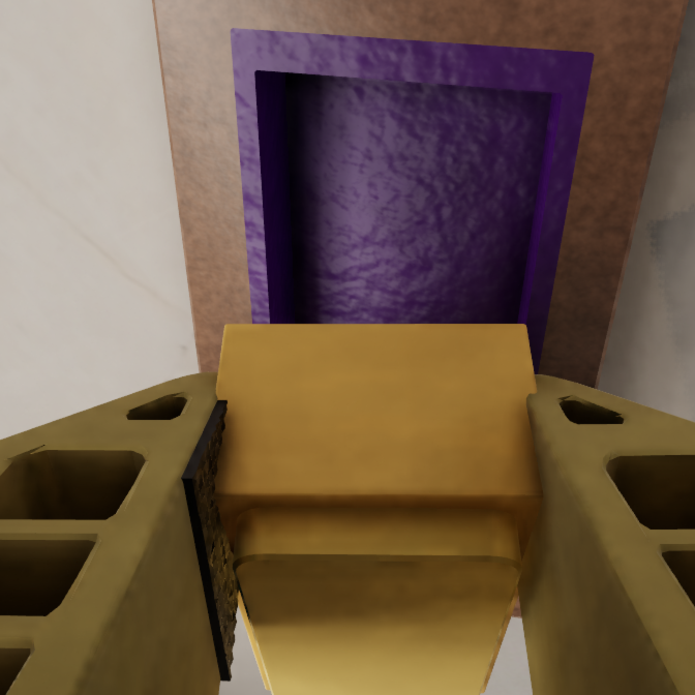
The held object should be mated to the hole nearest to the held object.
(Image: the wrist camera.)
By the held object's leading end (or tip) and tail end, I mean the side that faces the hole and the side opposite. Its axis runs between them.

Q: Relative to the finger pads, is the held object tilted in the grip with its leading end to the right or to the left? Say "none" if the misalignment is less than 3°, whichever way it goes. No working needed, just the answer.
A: none
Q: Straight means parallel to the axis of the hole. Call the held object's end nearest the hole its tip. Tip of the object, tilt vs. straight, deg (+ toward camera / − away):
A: 12°
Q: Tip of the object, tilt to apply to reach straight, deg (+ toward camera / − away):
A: -12°
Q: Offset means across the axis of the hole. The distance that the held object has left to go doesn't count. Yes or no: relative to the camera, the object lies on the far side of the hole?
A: Yes
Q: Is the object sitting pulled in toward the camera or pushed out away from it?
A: Pushed out away from the camera, 14 mm.
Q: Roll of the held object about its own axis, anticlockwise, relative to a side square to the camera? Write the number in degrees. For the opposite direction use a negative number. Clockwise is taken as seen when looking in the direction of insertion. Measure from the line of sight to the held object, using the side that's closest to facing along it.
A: 0
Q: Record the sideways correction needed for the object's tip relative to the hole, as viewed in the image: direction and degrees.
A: Right, 11°
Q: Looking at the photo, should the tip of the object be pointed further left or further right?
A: It should be pointed further right.
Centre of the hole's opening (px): (393, 308)
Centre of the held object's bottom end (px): (373, 466)
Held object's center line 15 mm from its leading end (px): (374, 581)
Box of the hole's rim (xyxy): [254, 69, 563, 489]
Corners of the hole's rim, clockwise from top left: (254, 69), (563, 93), (499, 489), (277, 456)
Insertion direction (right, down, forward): [0.19, -0.55, 0.82]
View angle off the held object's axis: 63°
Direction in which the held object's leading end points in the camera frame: [0.02, -0.73, 0.68]
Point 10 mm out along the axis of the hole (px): (383, 357)
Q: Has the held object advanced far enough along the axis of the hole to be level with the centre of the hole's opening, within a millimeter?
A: No
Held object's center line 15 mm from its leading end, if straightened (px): (354, 565)
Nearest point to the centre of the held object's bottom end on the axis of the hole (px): (377, 386)
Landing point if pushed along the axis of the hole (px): (389, 384)
